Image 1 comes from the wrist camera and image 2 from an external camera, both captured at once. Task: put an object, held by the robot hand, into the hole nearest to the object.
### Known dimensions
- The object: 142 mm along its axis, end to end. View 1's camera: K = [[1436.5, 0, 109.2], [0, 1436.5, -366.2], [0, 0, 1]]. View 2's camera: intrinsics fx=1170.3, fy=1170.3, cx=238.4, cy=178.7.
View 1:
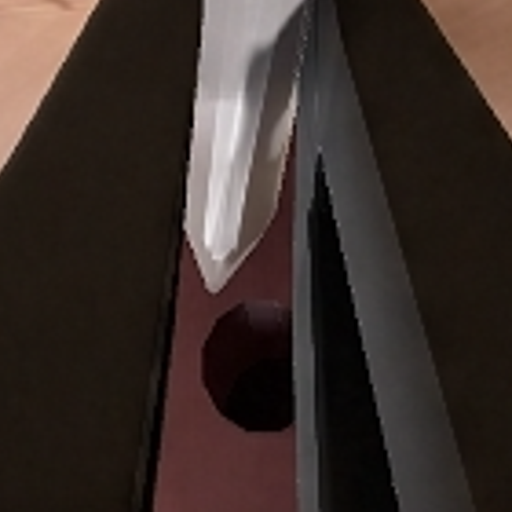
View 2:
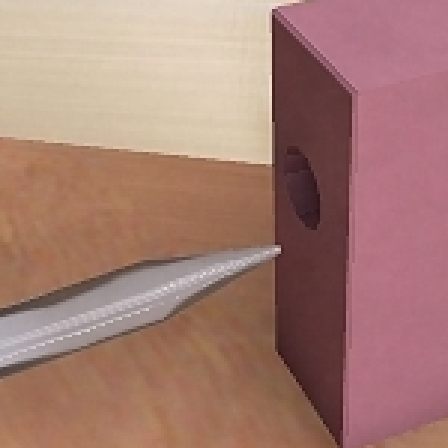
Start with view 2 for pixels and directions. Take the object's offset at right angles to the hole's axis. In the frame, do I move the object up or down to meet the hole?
up

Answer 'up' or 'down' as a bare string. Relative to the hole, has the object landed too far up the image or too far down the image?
down

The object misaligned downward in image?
Yes

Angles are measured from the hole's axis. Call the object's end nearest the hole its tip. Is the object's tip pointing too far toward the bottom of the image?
No

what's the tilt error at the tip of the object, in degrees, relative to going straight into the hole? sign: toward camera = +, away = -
+14°
